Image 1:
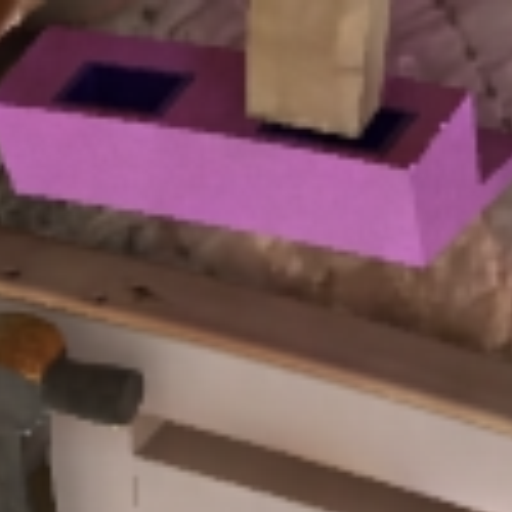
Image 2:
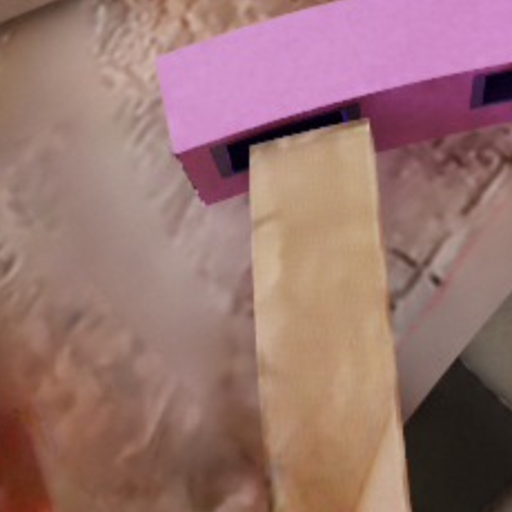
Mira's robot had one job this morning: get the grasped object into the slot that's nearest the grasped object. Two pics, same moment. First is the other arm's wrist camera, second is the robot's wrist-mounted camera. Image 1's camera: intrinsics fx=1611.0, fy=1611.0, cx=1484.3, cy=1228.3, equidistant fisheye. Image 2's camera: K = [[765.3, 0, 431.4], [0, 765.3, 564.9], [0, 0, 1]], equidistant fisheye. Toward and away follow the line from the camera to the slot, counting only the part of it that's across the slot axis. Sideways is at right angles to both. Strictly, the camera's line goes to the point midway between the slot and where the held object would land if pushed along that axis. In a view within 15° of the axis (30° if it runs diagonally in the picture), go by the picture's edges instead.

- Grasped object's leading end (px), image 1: [313, 112]
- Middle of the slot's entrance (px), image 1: [336, 122]
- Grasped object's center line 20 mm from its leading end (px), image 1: [315, 61]
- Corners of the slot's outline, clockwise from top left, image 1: [298, 94], [406, 114], [377, 151], [268, 131]
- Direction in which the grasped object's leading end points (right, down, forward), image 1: [-0.58, 0.08, 0.81]
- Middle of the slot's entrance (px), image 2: [287, 140]
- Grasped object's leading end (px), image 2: [312, 140]
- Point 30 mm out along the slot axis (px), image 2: [313, 225]
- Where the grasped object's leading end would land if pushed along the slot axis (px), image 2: [309, 132]
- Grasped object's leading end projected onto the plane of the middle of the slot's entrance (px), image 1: [315, 120]
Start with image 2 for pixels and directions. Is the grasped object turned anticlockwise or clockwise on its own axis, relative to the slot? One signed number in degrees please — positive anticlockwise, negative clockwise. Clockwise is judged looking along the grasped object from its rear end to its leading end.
6
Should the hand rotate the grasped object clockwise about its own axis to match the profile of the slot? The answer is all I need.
Yes
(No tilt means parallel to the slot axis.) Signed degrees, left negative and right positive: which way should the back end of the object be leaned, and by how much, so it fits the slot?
+11°
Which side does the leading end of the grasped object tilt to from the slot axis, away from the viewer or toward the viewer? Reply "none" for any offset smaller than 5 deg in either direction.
none
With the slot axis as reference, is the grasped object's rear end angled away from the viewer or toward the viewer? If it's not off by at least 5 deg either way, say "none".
none
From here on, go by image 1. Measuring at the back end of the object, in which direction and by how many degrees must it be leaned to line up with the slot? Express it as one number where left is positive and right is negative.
+8°
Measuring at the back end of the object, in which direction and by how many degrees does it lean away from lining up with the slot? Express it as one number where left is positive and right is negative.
-8°
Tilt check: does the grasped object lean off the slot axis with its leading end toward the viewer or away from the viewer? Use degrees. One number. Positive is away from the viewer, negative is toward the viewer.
7
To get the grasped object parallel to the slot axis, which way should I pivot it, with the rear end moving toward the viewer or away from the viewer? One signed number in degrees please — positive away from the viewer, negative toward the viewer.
7
